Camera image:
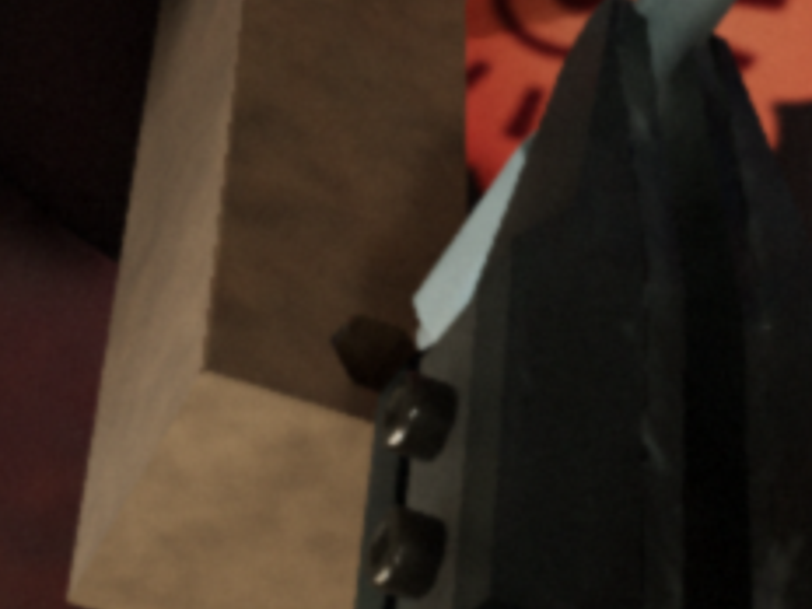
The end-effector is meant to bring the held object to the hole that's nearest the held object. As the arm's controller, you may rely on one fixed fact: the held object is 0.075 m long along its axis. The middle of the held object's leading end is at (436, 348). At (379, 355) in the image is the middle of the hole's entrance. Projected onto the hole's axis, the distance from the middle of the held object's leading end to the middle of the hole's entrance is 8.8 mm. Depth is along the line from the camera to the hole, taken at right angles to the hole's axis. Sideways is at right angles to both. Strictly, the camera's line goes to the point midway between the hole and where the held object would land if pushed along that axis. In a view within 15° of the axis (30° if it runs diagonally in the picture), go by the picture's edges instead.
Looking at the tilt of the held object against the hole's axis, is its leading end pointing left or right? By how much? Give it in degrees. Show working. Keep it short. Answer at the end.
Leading end at (436, 348)
30 mm back along its center line: (610, 108)
If it were straight, that would be at (600, 106)
The difference has a component of 9.5 px right
At about 12.88 px/mm, that's 9.5 / 12.88 = 0.7 mm
Its tail end leans asin(0.7 / 30) = 1° that way, so its leading end points left
Answer: left, 1°
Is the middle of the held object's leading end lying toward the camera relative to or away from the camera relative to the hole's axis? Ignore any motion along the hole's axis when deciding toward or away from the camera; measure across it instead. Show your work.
Leading end at (436, 348), hole at (379, 355)
Gap along the axis ≈ 8.8 mm
Pushed straight in, it lands at (393, 411)
Its miss has a component of 38.2 px toward the camera
Scale that way ≈ 7.74 px/mm
Offset = 38.2 / 7.74 = 4.9 mm
Answer: toward
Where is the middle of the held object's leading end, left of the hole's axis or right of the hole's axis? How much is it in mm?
right, 3.8 mm
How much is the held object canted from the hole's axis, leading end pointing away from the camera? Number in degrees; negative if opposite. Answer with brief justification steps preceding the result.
Leading end at (436, 348)
30 mm back along its center line: (610, 108)
If it were straight, that would be at (600, 106)
The difference has a component of 3.7 px away from the camera
At about 7.21 px/mm, that's 3.7 / 7.21 = 0.5 mm
Its tail end leans asin(0.5 / 30) = 1° that way, so its leading end points toward the camera
Answer: -1
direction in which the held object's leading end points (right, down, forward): [-0.46, 0.68, 0.57]
